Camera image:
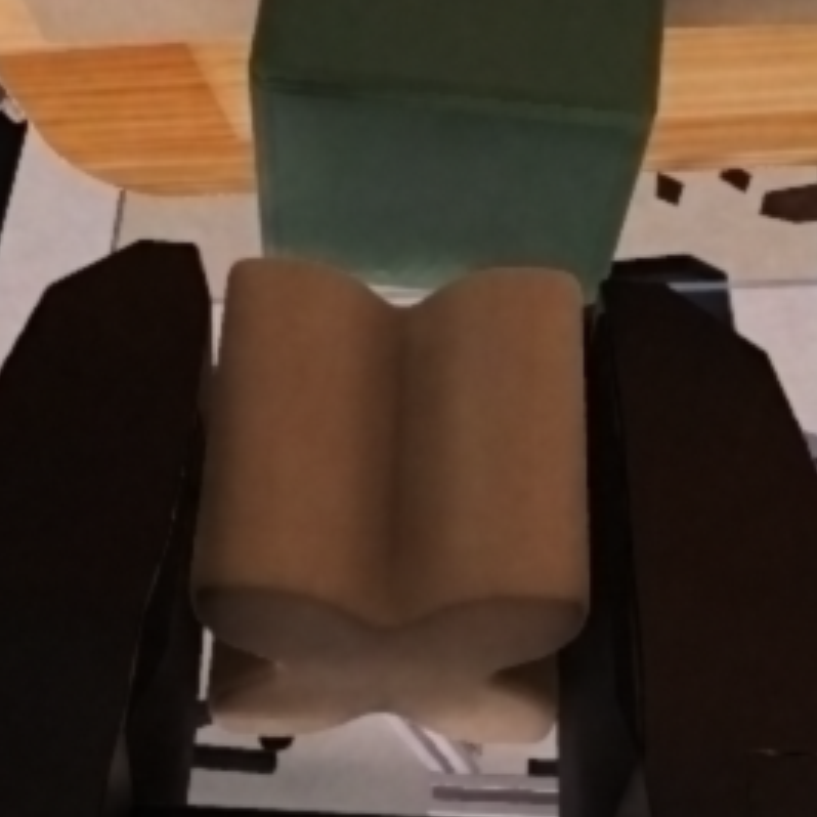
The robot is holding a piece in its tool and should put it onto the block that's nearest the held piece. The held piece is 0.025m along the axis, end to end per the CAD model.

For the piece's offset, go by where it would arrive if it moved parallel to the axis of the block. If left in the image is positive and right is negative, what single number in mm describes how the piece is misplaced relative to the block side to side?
+2 mm
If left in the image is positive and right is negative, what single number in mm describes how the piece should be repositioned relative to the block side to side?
-2 mm
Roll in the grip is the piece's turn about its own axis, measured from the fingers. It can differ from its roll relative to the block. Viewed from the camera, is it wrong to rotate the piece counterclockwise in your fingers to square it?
Yes
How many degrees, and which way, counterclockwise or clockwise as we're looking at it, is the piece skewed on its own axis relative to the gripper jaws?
2 degrees counterclockwise
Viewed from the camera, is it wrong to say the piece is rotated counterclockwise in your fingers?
No
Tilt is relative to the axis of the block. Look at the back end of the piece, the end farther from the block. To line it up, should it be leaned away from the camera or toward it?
Away
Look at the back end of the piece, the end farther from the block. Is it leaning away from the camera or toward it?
Toward it
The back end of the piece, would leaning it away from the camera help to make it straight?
Yes
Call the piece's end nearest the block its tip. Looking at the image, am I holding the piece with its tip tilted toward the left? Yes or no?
Yes
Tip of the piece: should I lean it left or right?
Right.
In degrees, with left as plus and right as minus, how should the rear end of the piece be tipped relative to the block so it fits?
+3°
